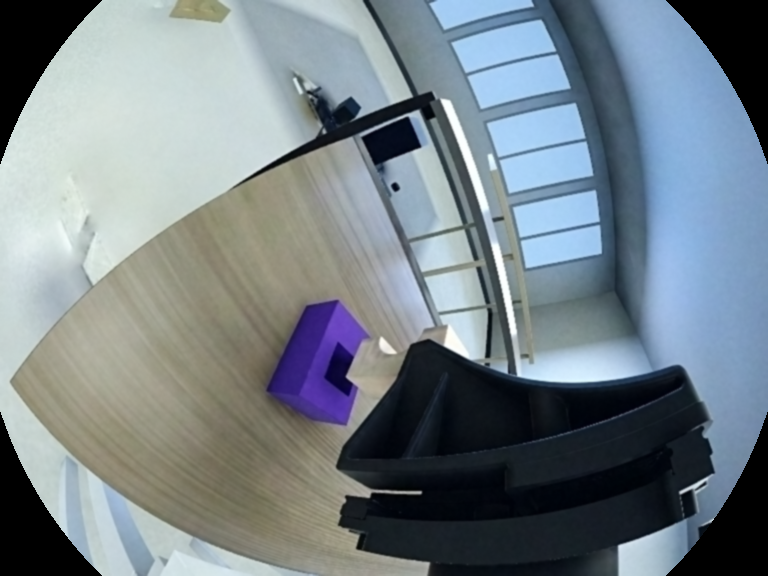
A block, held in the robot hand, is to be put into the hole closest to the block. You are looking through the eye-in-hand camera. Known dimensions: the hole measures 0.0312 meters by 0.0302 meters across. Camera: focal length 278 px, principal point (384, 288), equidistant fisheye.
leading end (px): (367, 370)
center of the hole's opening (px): (343, 369)
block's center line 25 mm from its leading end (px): (398, 368)
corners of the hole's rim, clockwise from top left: (337, 340), (359, 362), (348, 397), (323, 377)
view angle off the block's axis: 48°
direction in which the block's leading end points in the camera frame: [-0.78, 0.21, 0.59]
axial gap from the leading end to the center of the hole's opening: 27.3 mm
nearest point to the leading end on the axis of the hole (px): (375, 369)
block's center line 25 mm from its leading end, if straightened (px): (402, 369)
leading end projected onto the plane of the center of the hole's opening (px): (335, 370)
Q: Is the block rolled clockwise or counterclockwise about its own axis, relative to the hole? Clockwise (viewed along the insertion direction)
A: clockwise
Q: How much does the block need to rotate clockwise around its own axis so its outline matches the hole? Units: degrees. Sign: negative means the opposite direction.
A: -4
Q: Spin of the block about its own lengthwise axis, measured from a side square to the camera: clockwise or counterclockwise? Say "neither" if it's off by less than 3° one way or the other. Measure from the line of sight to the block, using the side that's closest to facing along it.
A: clockwise
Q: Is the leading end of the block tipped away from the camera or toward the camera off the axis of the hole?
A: away
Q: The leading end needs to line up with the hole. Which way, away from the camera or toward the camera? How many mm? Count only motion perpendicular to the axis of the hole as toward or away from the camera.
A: away, 9.2 mm
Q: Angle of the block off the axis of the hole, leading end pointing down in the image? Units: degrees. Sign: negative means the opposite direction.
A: 1
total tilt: 8°
